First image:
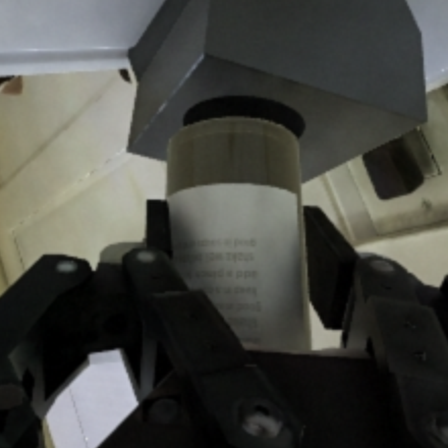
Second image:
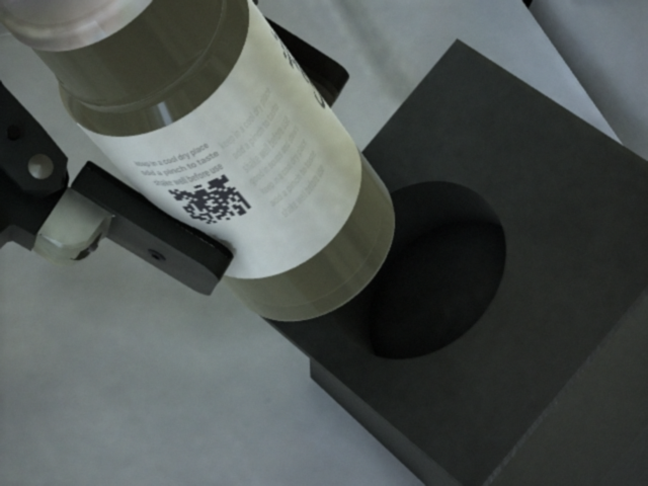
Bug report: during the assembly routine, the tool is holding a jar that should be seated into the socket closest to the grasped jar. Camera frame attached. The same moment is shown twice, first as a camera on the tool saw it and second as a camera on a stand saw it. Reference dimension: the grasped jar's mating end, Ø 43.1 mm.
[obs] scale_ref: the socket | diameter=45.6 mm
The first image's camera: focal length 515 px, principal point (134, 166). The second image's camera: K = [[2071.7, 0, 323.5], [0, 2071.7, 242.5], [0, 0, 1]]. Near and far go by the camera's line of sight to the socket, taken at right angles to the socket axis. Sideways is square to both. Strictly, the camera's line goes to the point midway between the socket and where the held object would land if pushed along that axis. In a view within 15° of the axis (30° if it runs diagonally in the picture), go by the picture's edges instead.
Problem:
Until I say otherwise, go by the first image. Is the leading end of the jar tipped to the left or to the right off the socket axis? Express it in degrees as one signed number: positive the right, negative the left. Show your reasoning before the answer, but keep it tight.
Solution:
Leading end at (231, 142)
50 mm back along its center line: (233, 293)
If it were straight, that would be at (218, 291)
The difference has a component of 15.4 px to the right
At about 3.36 px/mm, that's 15.4 / 3.36 = 4.6 mm
Its tail end leans asin(4.6 / 50) = 5° that way, so its leading end points to the left
So: -5

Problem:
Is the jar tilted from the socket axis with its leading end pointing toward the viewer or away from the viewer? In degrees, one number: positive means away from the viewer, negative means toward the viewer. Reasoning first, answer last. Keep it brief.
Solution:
If it were straight, the jar would be seen about 64° from end-on
It's seen about 67° from end-on
Its tail end leans 67 - 64 = 3° away from the viewer, so its leading end points toward the viewer
So: -3

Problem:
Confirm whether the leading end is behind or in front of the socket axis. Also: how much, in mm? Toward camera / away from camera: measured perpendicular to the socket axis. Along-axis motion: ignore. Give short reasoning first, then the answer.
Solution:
The first image: leading end at (231, 142), socket at (242, 126)
The second image: leading end at (312, 243), socket at (415, 268)
Let g be the gap along the axis, d the offset away from the first image's camera, and s the offset to the right in the first image
s ≈ -3.5 mm
In the first image it looks 5.6 mm out along the axis: 0.89 g + 0.46 d = 5.6
In the second image it looks 21.2 mm out along the axis: 0.6 g - 0.69 d + 0.41 s = 21.2
Solving: g = 16.0 mm, d = -18.9 mm
So: in front, 18.9 mm

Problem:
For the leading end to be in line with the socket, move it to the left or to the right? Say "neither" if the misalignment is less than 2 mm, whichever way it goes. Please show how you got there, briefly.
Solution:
Leading end at (231, 142), socket at (242, 126)
Gap along the axis ≈ 16.1 mm
Pushed straight in, it lands at (234, 101)
Its miss has a component of 9.7 px to the left
Scale that way ≈ 2.78 px/mm
Offset = 9.7 / 2.78 = 3.5 mm
So: right
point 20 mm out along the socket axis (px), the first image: (238, 174)
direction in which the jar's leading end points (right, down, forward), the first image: [0.05, -0.94, 0.35]
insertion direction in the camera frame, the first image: [0.15, -0.92, 0.37]
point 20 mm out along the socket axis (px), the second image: (377, 231)
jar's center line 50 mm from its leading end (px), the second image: (216, 125)
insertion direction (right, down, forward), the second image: [0.46, 0.43, 0.78]
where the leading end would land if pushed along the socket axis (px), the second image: (343, 272)
